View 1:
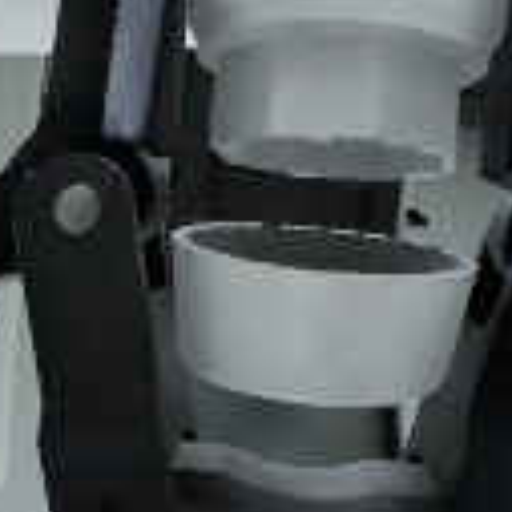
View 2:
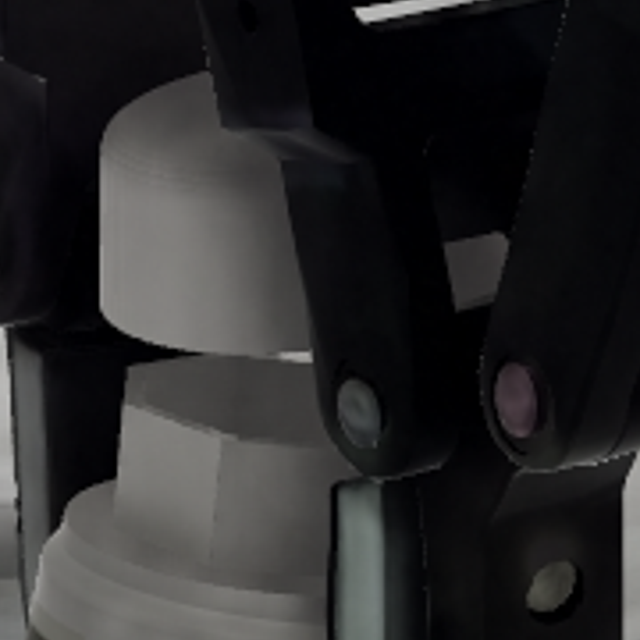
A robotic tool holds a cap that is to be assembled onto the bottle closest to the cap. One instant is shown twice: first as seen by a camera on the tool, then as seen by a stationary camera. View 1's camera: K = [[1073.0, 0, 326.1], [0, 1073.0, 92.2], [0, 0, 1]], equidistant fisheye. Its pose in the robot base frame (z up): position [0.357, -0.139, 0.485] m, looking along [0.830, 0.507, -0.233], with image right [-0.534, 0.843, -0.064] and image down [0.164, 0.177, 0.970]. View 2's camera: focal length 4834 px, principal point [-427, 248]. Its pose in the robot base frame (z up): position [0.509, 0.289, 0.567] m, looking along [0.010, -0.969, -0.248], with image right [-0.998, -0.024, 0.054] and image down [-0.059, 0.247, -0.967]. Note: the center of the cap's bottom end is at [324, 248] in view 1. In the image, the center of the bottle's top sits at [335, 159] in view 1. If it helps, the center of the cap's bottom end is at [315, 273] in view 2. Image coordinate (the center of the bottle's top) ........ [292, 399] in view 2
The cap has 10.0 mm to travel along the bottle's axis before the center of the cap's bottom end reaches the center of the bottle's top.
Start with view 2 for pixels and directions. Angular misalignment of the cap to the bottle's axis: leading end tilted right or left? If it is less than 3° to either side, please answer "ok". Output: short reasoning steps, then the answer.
Leading end at [315, 273]
10 mm back along its center line: [301, 153]
If it were straight, that would be at [327, 148]
The difference has a component of 26.0 px left
At about 13.03 px/mm, that's 26.0 / 13.03 = 2.0 mm
Its back end leans asin(2.0 / 10) = 12° that way, so its leading end points right
Answer: Right
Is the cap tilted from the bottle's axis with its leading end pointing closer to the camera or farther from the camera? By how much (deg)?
Farther, 7°
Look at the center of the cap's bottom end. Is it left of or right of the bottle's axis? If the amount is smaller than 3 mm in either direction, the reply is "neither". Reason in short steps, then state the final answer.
Leading end at [315, 273], bottle at [292, 399]
Gap along the axis ≈ 10.0 mm
Pushed straight on, it lands at [304, 395]
Its miss has a component of 11.0 px right
Scale that way ≈ 12.87 px/mm
Offset = 11.0 / 12.87 = 0.9 mm
Answer: neither
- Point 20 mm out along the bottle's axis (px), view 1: [323, 342]
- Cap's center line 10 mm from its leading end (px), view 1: [314, 338]
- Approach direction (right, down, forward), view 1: [0.06, -0.97, 0.23]
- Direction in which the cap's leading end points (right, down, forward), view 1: [0.10, -1.00, 0.00]
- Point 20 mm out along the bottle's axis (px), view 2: [316, 151]
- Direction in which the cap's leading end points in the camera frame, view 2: [0.16, 0.93, 0.33]
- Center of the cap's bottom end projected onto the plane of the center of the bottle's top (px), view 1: [330, 156]
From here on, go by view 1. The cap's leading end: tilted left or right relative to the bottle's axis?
Right
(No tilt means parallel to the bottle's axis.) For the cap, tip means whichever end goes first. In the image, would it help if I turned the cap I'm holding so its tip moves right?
No
